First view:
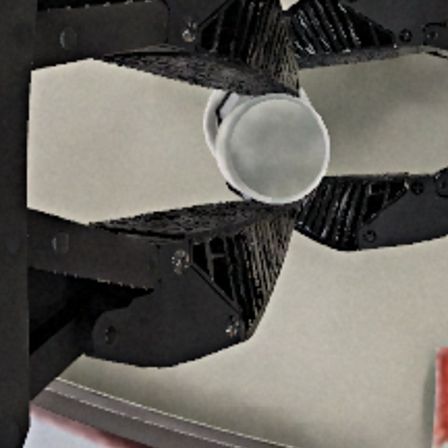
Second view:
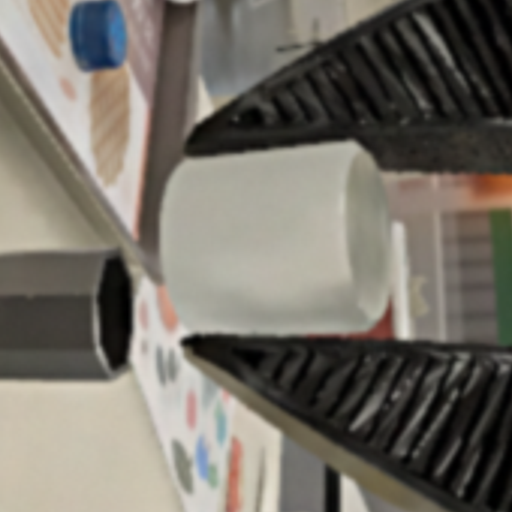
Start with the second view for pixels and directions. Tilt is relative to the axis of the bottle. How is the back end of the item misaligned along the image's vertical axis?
Tilted up

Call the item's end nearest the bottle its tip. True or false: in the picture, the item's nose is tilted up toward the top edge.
False

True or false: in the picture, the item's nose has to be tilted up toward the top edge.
True

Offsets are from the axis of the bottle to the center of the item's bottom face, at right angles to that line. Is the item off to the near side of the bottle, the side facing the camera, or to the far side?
near

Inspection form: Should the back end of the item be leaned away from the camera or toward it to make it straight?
The back end should be leaned 11° away from the camera.

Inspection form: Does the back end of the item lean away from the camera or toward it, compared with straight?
The back end leans 11° toward the camera.

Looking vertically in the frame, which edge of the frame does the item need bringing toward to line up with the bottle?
The bottom edge

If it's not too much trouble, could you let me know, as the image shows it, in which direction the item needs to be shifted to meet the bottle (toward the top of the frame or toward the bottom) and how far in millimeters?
Toward the bottom of the frame, 9.6 mm
